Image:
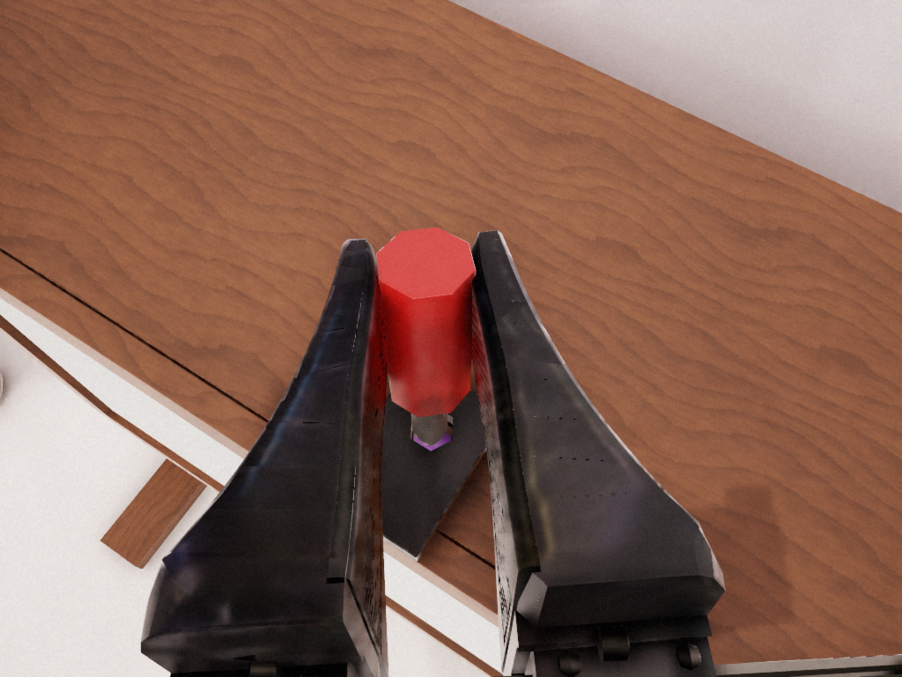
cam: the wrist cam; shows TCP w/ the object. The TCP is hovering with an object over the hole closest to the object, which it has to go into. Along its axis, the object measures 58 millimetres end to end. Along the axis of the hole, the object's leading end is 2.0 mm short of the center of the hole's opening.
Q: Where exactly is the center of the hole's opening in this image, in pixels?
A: [431, 427]
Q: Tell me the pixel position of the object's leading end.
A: [430, 438]
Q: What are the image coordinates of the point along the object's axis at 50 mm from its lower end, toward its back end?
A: [426, 292]
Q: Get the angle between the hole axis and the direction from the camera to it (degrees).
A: 18 deg
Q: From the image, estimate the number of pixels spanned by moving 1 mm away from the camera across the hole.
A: 4.1
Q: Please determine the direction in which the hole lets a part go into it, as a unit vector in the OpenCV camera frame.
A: [-0.02, 0.42, 0.91]
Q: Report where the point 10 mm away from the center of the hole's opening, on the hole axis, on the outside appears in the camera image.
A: [431, 413]
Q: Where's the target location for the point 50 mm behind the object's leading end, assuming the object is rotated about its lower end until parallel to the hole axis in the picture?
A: [428, 349]
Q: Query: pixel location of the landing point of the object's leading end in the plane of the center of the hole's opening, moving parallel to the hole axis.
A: [430, 440]
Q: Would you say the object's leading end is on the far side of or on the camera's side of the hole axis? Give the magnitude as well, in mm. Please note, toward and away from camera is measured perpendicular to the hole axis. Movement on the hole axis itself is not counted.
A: camera's side, 3.1 mm
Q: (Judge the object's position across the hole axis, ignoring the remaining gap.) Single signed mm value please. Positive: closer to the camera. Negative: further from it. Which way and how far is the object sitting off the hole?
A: 3.1
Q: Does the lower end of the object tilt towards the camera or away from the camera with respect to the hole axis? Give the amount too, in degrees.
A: towards, 13 deg
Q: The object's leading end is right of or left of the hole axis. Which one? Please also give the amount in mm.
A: left, 0.4 mm
